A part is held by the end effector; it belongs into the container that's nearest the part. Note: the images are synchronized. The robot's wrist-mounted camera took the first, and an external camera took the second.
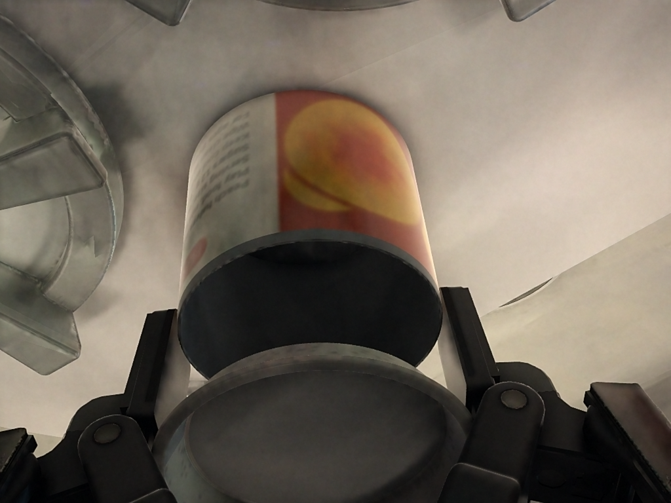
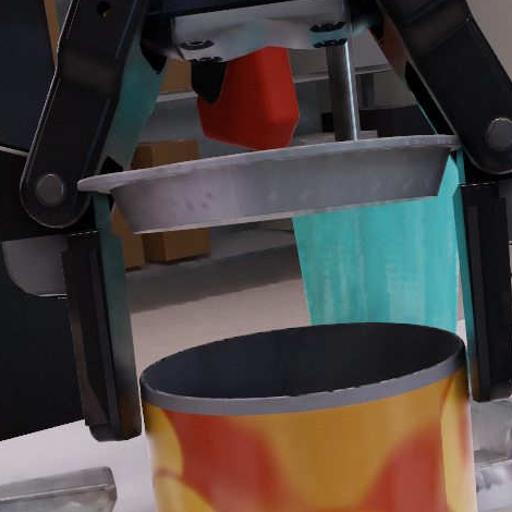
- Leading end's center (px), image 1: (316, 435)
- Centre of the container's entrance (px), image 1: (311, 333)
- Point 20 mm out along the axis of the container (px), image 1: (316, 406)
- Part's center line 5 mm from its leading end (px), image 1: (317, 455)
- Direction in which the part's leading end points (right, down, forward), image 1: [-0.05, -0.62, 0.78]
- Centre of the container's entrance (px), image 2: (300, 357)
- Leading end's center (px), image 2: (284, 215)
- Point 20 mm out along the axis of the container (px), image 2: (289, 250)
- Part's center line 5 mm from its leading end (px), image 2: (281, 186)
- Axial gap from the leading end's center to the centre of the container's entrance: 0.0263 m
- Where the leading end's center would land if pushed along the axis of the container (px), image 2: (298, 358)
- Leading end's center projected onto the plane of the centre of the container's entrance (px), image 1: (310, 336)

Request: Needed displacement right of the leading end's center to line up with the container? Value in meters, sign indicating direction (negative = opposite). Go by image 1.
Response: +0.0003

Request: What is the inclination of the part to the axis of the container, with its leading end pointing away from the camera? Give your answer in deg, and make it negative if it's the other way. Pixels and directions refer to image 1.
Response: +7

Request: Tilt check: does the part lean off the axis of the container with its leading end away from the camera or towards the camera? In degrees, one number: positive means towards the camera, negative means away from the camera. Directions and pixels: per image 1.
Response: -7

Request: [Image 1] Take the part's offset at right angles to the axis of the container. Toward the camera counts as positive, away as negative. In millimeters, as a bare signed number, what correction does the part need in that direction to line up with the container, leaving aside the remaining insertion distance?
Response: 1.2

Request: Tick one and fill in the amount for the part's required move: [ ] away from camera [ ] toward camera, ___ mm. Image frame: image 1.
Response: Toward camera, 1.2 mm

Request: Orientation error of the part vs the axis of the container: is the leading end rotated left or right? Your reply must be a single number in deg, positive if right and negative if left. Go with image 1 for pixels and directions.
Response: +1

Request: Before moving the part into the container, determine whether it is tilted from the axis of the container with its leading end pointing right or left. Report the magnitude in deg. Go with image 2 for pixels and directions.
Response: 0°
